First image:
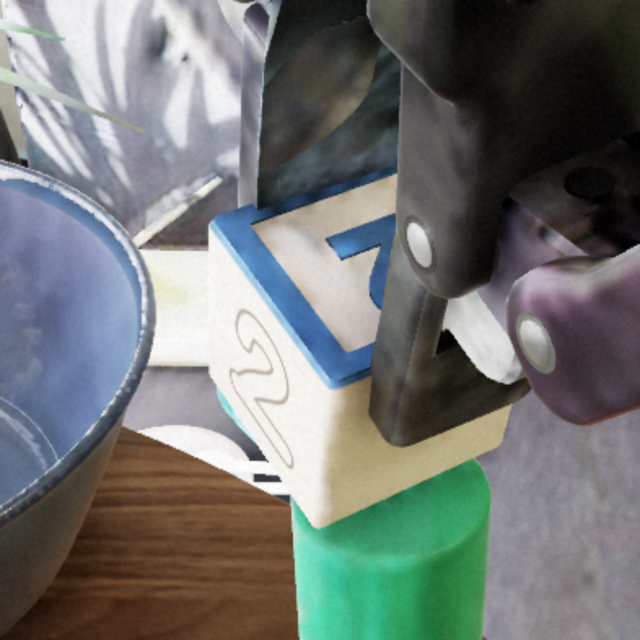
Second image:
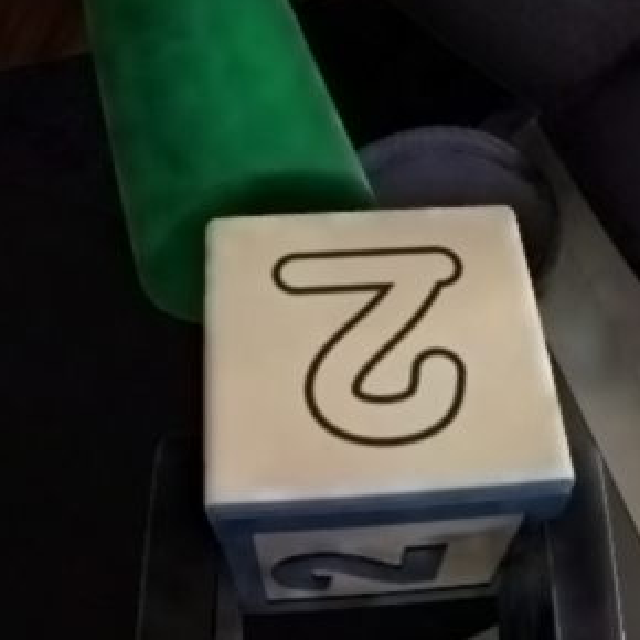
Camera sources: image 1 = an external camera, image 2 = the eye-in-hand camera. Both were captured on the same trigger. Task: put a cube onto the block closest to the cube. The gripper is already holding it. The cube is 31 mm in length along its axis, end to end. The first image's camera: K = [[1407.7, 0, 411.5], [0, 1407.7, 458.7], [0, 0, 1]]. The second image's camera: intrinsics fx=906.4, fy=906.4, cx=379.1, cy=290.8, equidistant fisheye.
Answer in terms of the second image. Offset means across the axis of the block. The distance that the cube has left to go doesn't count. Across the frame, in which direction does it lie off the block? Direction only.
right
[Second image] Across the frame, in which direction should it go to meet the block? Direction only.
left
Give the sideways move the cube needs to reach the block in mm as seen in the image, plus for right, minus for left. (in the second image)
-8.4 mm
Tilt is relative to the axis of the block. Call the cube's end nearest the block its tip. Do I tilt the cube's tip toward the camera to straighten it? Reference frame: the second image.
Yes.
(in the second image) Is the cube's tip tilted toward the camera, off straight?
No.
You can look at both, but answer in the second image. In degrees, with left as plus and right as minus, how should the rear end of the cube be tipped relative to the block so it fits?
-13°
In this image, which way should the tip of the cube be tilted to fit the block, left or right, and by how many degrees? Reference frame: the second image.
Left, 13 degrees
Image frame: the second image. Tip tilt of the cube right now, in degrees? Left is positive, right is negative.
-13°
